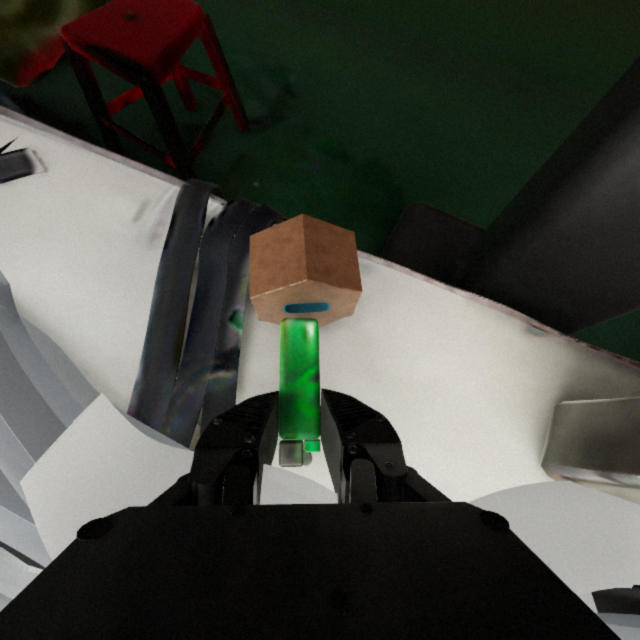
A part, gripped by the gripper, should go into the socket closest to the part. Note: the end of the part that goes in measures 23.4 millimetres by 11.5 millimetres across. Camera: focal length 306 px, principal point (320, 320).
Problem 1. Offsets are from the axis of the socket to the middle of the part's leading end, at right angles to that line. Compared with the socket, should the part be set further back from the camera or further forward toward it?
Further forward

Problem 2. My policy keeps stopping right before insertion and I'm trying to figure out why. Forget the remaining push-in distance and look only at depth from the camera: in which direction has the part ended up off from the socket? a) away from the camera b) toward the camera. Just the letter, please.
a

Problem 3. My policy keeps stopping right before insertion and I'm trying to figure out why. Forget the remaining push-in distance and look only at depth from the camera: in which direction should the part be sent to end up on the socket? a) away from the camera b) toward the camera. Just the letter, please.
b

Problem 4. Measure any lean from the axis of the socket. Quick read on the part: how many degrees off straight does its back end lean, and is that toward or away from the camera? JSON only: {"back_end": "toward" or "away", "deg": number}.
{"back_end": "away", "deg": 3.9}

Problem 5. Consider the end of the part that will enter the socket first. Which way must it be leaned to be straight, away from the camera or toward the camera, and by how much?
Away from the camera, 3.9°

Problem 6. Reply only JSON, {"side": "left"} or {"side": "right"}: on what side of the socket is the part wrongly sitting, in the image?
{"side": "left"}

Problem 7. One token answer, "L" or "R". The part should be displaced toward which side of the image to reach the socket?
R

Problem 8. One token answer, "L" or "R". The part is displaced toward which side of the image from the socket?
L

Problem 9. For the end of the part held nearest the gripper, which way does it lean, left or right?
left
